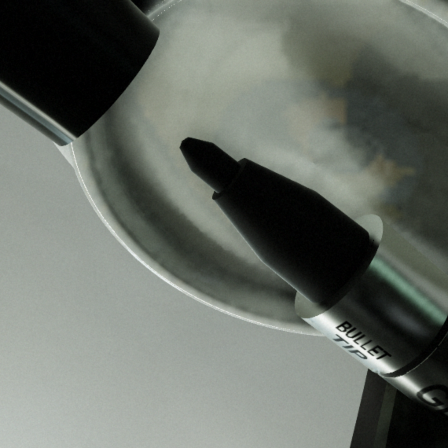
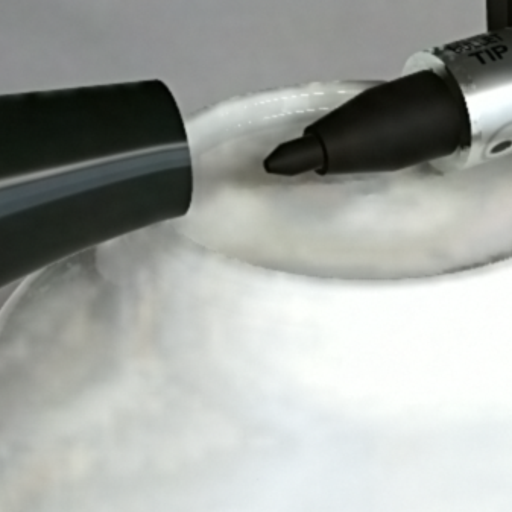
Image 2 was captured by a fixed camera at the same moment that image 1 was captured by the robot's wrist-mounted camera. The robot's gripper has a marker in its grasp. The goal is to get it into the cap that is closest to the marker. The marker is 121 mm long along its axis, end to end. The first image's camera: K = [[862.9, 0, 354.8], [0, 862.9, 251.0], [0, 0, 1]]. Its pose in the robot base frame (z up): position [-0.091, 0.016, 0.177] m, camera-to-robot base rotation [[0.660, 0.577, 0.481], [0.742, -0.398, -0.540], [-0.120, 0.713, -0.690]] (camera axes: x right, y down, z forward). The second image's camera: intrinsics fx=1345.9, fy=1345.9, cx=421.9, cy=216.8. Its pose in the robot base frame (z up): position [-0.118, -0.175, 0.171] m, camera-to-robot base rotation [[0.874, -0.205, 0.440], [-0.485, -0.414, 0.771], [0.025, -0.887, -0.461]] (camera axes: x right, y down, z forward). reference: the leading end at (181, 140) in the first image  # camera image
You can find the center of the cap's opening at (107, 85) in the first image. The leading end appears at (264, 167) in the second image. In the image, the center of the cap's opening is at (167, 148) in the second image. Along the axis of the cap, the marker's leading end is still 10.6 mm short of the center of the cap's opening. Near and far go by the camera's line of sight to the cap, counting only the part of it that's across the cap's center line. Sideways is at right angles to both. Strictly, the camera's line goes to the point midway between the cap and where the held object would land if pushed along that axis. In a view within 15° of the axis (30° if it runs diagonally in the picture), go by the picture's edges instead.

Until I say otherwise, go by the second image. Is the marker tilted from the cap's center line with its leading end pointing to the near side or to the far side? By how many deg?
3 degrees to the near side

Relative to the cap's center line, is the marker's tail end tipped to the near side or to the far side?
Far side

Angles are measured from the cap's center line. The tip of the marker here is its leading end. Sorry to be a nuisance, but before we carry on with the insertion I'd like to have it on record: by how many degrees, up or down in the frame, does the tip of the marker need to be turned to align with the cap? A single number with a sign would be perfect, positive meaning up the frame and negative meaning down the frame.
+6°

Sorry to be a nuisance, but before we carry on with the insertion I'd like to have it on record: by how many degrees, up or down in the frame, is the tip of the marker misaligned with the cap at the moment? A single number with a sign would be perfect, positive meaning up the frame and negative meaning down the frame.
-6°

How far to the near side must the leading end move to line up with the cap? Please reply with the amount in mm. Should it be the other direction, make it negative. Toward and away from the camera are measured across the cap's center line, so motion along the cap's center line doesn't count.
-0.5

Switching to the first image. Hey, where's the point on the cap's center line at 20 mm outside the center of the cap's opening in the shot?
(251, 204)

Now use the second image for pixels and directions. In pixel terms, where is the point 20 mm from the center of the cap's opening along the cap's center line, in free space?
(330, 119)

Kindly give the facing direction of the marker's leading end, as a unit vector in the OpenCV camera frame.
[-0.83, 0.30, -0.48]

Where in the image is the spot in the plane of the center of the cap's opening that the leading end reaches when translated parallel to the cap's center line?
(176, 183)

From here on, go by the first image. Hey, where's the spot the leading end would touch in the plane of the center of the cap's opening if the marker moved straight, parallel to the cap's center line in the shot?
(105, 77)

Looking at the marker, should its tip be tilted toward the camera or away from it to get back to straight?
toward
